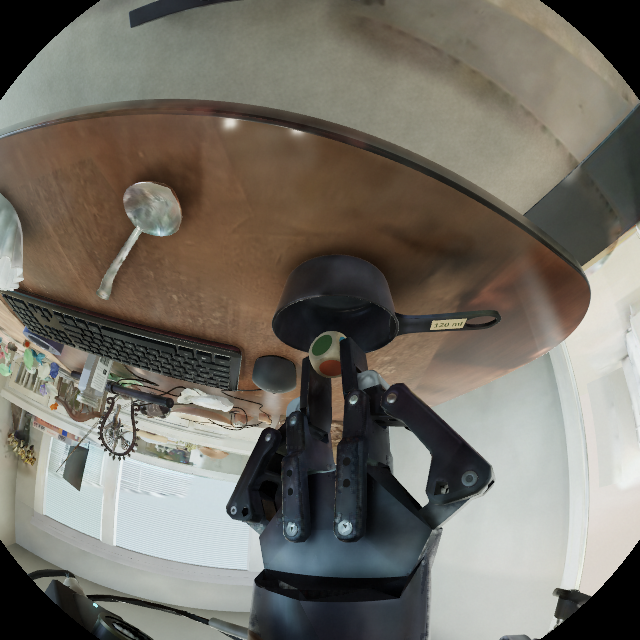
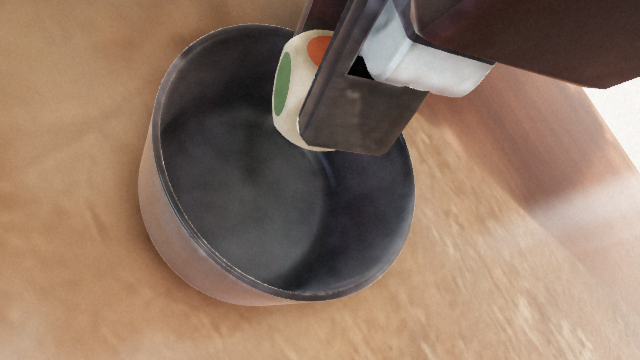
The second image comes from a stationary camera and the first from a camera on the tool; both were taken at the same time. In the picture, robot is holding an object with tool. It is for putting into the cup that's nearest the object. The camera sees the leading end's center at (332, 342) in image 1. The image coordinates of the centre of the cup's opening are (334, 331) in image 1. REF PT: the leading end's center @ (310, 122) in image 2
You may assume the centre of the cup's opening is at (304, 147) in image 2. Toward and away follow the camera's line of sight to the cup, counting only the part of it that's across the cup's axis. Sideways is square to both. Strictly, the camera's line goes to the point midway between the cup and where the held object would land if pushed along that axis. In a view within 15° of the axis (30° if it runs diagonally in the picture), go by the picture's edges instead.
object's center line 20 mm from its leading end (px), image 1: (331, 366)
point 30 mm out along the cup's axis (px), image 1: (333, 373)
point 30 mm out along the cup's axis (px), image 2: (370, 90)
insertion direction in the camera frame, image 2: [-0.54, 0.39, 0.75]
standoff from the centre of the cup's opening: 10.3 mm
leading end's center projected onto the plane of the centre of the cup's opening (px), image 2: (291, 140)
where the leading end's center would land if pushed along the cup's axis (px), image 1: (332, 328)

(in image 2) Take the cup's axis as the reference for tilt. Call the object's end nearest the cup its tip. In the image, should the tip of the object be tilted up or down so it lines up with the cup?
up

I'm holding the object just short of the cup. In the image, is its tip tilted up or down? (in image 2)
Down

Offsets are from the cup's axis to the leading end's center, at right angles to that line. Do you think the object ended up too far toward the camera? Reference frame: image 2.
Yes

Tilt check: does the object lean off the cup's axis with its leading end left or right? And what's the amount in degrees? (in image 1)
left, 1°
